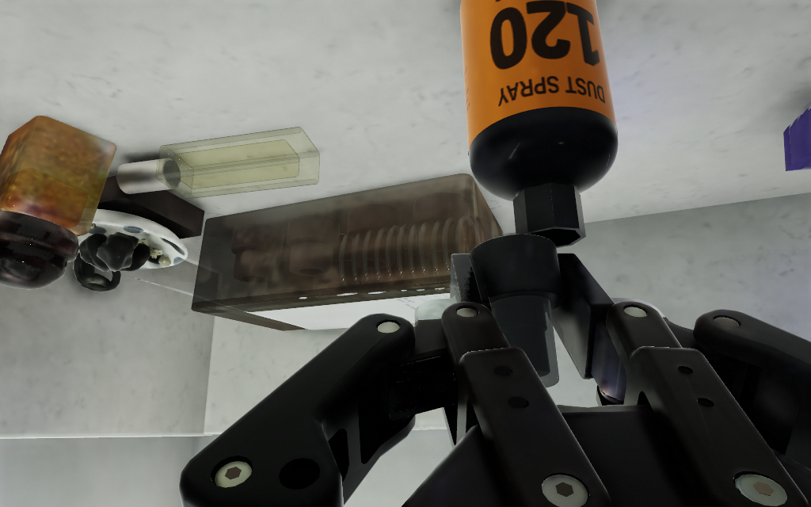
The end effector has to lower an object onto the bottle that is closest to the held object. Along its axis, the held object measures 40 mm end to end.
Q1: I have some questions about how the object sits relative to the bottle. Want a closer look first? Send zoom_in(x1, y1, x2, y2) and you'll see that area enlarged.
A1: zoom_in(380, 160, 620, 400)
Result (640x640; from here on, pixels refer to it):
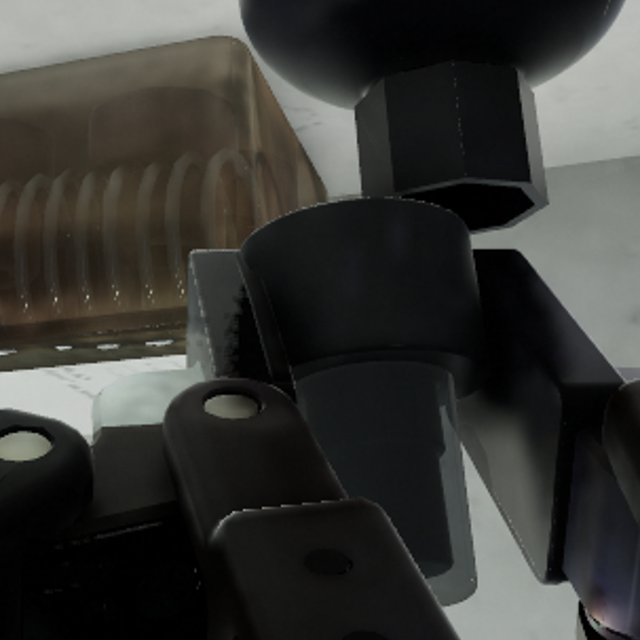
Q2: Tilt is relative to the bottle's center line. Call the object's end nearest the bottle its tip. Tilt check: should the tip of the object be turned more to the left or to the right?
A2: right
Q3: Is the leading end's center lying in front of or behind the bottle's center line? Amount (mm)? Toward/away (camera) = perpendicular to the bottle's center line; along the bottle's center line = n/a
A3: In front, 4.5 mm
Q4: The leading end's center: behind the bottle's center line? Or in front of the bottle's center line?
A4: In front
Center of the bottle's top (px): x=454, y=210
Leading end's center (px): x=351, y=245
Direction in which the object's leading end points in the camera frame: [-0.03, -0.91, 0.41]
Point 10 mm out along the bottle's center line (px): x=463, y=292
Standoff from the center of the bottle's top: 4.5 mm
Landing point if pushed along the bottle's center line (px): x=348, y=207
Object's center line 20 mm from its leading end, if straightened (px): x=366, y=418
